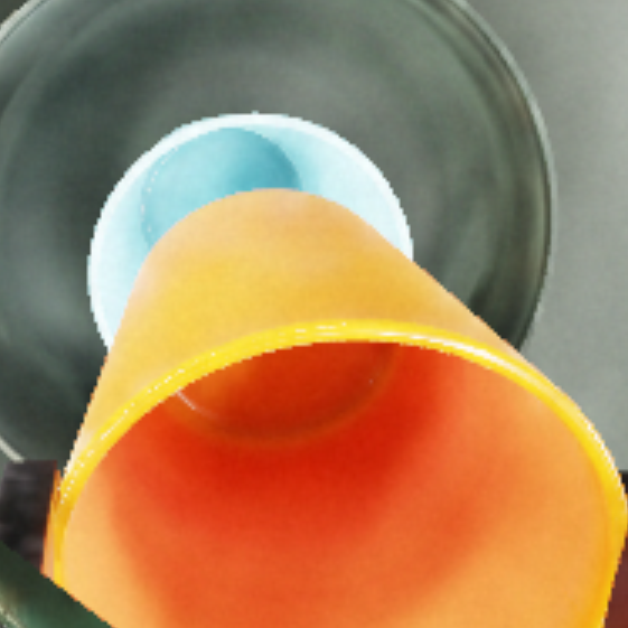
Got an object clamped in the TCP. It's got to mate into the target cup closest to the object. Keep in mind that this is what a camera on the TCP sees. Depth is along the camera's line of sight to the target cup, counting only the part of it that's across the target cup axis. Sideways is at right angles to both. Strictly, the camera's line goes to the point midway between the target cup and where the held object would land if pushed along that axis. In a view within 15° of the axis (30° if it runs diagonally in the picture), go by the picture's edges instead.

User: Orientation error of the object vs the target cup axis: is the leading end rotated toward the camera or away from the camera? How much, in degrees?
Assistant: toward, 7 degrees
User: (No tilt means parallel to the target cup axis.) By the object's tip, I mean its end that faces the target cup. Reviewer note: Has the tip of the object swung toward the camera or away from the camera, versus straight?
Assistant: The tip has swung 7° toward the camera.
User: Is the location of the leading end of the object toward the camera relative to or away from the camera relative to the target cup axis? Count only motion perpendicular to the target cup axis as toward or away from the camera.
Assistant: toward
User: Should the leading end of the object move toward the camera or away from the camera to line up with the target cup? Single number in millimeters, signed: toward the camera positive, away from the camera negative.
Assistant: -6.4
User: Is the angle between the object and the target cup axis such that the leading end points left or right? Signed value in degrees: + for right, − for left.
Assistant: 4
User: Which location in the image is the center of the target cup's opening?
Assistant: (251, 278)
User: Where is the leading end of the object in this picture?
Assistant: (267, 317)
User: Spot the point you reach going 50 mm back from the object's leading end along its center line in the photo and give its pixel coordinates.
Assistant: (301, 452)
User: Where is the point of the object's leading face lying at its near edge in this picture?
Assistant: (214, 197)
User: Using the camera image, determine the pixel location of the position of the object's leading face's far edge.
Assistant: (315, 427)
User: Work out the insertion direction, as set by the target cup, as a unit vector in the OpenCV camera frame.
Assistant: [-0.03, -0.28, 0.96]
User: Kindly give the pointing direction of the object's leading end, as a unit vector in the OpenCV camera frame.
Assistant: [-0.01, -0.42, 0.91]
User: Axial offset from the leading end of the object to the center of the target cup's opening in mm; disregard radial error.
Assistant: Hard to tell at this size: probably 39 to 68 mm. A closer look would settle it.
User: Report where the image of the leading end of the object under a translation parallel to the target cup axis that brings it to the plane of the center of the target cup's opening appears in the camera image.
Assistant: (240, 255)
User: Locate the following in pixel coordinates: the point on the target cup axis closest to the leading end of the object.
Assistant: (280, 345)
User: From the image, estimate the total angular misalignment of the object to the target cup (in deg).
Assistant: 8 degrees
